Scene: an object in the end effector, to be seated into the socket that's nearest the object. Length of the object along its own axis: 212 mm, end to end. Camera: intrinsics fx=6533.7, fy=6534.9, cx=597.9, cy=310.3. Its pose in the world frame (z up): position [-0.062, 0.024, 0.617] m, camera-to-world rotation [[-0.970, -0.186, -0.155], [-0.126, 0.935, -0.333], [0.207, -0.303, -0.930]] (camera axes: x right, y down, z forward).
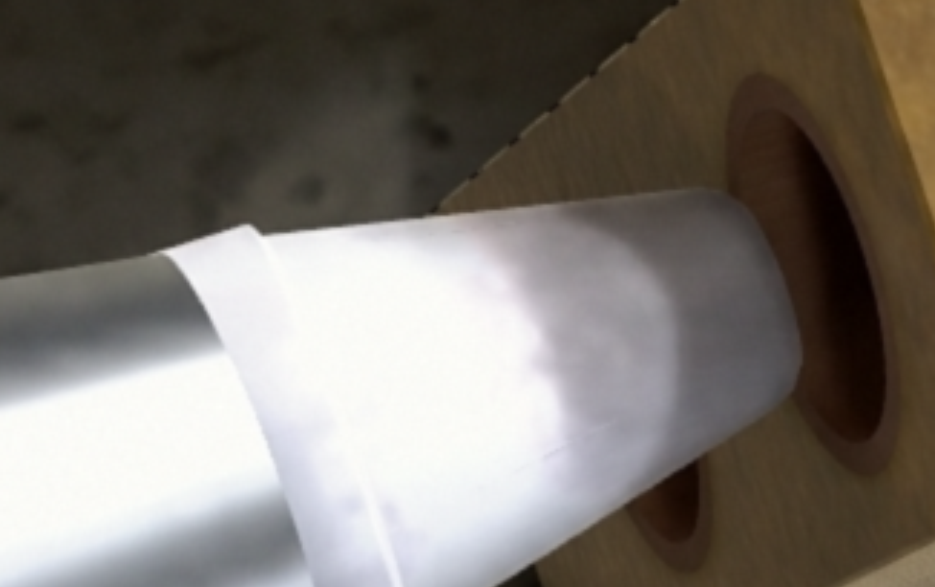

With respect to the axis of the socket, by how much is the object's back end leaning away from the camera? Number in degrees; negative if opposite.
6
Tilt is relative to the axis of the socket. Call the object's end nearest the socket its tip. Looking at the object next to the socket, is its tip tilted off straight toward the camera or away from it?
Its tip is tilted off toward the camera.
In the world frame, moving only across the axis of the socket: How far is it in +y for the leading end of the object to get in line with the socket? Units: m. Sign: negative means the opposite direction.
0.0002
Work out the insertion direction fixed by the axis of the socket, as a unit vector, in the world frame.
[-0.88, -0.47, 0.00]
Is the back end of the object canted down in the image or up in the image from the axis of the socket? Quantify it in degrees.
2° down
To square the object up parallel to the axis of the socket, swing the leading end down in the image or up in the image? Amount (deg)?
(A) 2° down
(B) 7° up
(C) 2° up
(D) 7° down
A
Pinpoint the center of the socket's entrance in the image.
(811, 275)
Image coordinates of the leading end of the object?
(773, 285)
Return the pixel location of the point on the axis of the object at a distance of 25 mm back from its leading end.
(480, 389)
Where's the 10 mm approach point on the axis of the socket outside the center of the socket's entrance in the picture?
(696, 310)
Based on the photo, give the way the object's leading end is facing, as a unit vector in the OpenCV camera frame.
[0.93, -0.33, 0.20]
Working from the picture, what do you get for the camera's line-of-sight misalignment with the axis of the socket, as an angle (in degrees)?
71
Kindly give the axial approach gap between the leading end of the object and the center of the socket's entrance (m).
0.0032
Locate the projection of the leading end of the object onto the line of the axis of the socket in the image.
(775, 286)
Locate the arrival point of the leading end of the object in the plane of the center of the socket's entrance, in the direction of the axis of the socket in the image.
(809, 274)
